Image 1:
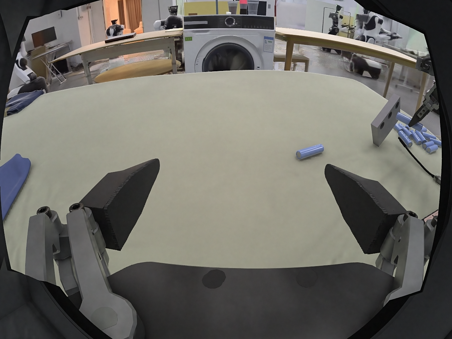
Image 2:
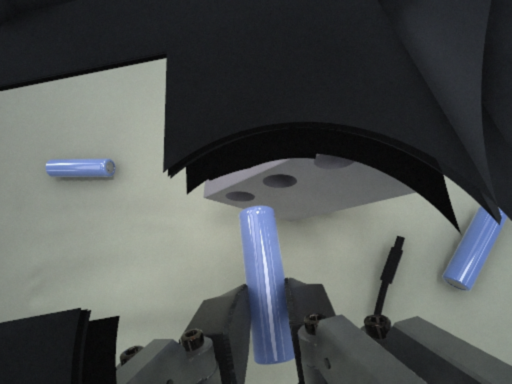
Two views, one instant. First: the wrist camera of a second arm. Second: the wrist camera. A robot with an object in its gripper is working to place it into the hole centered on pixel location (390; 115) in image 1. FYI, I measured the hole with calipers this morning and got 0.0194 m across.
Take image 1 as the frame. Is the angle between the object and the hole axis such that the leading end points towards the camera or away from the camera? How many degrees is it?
towards, 8.3°
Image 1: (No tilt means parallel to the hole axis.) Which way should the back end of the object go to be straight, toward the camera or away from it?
Toward the camera, by 8.3°.
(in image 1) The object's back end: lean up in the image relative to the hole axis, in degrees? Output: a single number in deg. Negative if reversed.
3.5
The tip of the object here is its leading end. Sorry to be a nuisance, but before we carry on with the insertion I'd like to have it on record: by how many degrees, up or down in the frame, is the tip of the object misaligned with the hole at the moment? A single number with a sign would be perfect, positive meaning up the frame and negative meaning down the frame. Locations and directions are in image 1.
-3.5°
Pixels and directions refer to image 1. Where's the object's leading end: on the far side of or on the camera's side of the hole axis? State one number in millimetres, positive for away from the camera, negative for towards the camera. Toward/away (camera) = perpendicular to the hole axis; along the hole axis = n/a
-14.3
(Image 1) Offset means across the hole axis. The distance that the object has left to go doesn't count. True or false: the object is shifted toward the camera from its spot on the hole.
True
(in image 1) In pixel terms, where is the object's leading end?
(397, 115)
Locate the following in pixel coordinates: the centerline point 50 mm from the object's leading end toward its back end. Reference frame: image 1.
(416, 125)
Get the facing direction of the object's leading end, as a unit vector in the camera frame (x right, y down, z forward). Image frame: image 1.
[-0.58, -0.50, 0.64]
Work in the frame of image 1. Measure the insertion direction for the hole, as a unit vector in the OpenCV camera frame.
[-0.45, -0.56, 0.69]
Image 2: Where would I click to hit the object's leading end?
(256, 211)
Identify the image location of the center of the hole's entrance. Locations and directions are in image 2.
(279, 181)
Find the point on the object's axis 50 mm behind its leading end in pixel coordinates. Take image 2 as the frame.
(270, 320)
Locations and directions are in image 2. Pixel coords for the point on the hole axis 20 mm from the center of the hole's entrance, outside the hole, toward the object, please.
(279, 215)
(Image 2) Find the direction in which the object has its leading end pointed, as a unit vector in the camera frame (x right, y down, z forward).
[-0.13, -0.91, 0.39]
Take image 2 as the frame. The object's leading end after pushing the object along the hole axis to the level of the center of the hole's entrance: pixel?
(257, 173)
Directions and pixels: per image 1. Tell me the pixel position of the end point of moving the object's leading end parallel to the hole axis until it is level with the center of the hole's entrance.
(389, 111)
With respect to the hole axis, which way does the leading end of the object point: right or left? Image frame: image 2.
left
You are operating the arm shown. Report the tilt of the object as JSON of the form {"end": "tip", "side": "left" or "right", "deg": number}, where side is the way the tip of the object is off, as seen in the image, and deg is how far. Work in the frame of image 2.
{"end": "tip", "side": "left", "deg": 8.8}
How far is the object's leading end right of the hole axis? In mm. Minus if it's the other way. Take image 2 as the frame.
-12.4
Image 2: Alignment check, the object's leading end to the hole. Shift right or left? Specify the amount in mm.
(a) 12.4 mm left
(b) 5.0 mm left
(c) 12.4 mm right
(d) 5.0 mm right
c
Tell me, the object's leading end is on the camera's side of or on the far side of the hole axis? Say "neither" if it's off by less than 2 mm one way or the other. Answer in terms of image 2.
camera's side
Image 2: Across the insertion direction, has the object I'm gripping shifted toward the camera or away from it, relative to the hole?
It has shifted toward the camera.
